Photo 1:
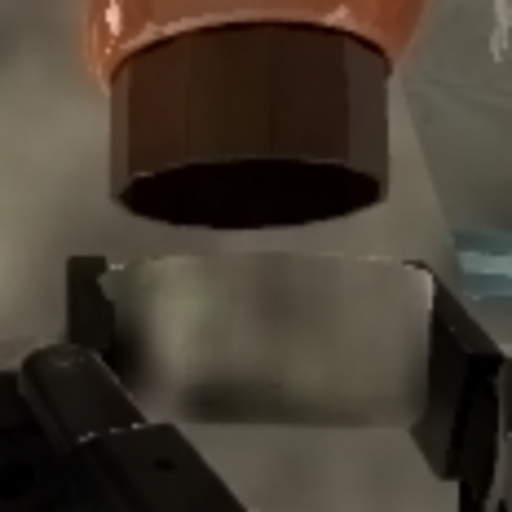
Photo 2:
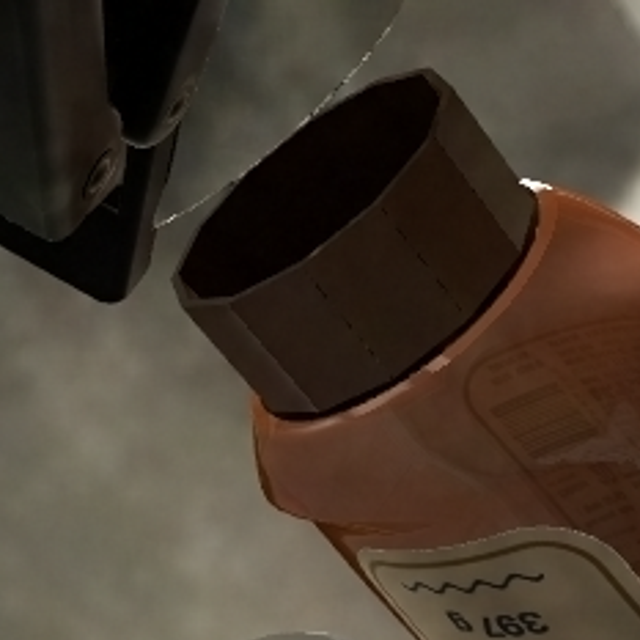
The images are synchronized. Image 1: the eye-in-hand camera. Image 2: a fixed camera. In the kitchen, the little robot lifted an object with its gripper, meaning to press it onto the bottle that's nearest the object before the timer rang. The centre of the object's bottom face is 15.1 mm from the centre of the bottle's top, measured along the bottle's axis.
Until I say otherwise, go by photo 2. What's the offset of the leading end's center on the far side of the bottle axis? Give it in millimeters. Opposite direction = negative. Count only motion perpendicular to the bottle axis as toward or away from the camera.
-3.2
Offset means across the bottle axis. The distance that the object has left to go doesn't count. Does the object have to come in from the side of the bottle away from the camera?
No
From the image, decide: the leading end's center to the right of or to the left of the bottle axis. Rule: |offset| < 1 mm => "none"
none
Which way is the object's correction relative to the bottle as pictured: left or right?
Left
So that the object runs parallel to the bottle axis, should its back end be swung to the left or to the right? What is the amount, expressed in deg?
0°
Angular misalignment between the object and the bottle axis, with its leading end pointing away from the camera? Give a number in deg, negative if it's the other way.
-1
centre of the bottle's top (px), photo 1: (245, 199)
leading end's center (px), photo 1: (258, 281)
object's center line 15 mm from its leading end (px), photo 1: (258, 370)
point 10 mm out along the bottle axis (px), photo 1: (245, 255)
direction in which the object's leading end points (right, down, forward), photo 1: [0.04, -0.99, 0.14]
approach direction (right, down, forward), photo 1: [0.03, -0.99, 0.15]
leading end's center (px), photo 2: (245, 100)
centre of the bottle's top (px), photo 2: (306, 184)
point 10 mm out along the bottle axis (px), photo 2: (261, 128)
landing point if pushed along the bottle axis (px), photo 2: (314, 186)
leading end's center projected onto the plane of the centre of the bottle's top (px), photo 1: (257, 195)
